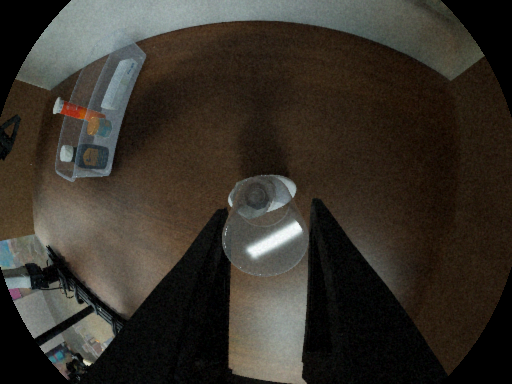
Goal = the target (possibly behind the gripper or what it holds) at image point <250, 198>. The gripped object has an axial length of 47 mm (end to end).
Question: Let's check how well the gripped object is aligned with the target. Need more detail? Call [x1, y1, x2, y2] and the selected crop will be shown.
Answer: [180, 130, 320, 270]
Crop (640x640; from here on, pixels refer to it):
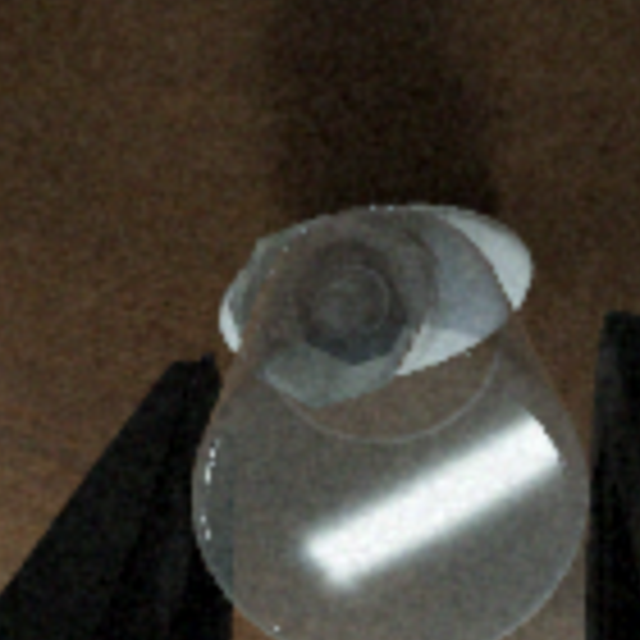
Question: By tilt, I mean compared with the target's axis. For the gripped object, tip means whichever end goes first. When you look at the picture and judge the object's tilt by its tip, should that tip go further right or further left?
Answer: The tip should go further right.
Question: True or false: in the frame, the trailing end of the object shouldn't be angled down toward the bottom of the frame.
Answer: True
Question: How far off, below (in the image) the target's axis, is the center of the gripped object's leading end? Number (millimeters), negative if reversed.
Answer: 1.6
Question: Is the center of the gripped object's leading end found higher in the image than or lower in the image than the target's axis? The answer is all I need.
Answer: Lower
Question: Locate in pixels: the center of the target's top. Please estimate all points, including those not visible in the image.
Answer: (321, 312)
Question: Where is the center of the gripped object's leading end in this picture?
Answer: (381, 329)
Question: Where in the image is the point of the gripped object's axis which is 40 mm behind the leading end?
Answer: (388, 482)
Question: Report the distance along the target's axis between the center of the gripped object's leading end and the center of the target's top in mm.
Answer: Unclear from nearly end-on: about 3 to 15 mm. A look from the side would help.
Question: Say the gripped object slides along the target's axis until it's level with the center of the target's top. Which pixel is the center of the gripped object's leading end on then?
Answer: (387, 325)
